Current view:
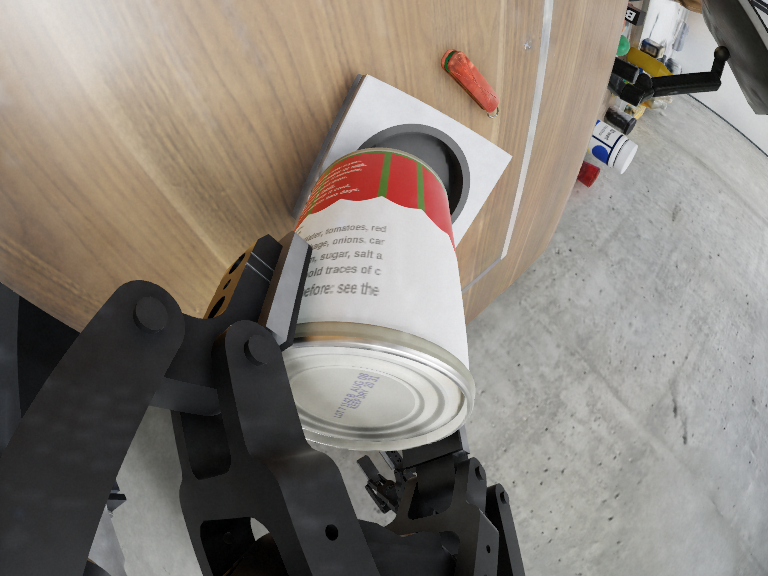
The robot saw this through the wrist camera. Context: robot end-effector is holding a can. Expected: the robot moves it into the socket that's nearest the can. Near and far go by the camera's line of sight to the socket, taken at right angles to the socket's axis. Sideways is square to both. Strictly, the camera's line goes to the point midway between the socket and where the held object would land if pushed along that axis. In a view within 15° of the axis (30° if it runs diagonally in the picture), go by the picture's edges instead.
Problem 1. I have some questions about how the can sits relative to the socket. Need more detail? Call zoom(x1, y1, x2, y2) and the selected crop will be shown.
zoom(210, 100, 610, 500)
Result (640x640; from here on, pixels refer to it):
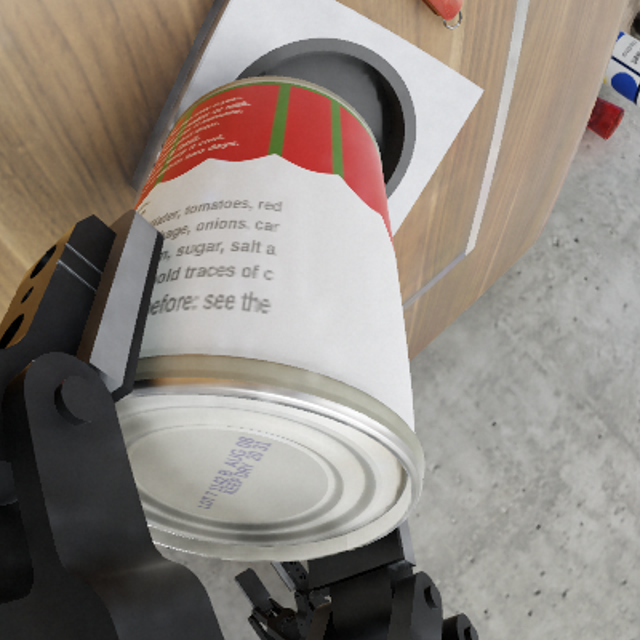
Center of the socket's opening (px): [318, 140]
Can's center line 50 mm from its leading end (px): [254, 292]
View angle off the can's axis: 32°
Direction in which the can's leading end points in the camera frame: [0.07, -0.70, 0.71]
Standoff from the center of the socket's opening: 40.6 mm
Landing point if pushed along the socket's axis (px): [257, 138]
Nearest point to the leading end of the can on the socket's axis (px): [346, 180]

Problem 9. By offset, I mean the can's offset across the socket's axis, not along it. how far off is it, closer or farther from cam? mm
closer, 12.2 mm

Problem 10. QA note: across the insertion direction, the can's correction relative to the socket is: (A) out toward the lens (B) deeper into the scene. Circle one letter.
B

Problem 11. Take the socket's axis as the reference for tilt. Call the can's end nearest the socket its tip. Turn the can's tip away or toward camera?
away

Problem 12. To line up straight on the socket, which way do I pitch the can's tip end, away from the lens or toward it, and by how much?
Away from the lens, 4°

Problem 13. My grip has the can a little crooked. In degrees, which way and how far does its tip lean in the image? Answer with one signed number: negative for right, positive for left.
-15°

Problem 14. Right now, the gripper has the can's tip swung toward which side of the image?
Right
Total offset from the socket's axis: 23.2 mm
